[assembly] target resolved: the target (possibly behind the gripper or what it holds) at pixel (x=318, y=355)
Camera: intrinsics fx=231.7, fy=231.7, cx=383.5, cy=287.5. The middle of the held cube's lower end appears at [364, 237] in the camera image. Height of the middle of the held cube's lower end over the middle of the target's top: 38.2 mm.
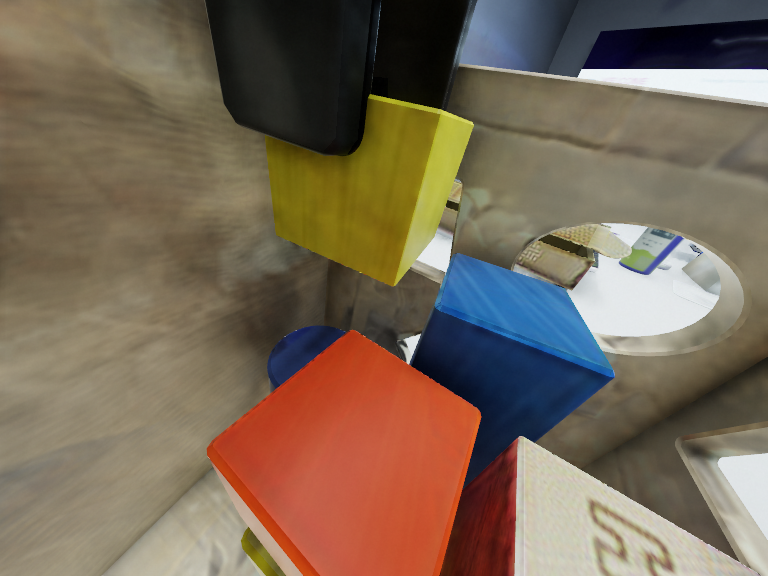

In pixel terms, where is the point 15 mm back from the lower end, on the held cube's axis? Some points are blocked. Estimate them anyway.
[374, 173]

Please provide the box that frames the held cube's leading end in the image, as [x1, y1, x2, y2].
[274, 206, 434, 289]

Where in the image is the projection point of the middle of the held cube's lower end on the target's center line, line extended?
[325, 242]

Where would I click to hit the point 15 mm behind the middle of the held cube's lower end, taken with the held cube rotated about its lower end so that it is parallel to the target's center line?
[375, 172]

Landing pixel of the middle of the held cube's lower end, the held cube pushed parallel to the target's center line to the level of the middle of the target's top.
[348, 342]

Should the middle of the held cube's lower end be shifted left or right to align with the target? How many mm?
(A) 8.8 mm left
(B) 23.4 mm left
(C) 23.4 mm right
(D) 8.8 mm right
A

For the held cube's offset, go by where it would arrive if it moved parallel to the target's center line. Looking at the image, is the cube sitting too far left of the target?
No

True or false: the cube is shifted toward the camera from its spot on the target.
False

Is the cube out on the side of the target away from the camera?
Yes

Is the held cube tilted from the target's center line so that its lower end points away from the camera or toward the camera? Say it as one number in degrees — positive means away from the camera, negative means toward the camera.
4

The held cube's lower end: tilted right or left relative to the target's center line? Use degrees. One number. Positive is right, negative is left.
1

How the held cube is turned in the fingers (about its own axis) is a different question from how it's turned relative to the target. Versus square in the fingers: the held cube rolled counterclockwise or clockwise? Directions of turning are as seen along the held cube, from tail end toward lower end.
Counterclockwise
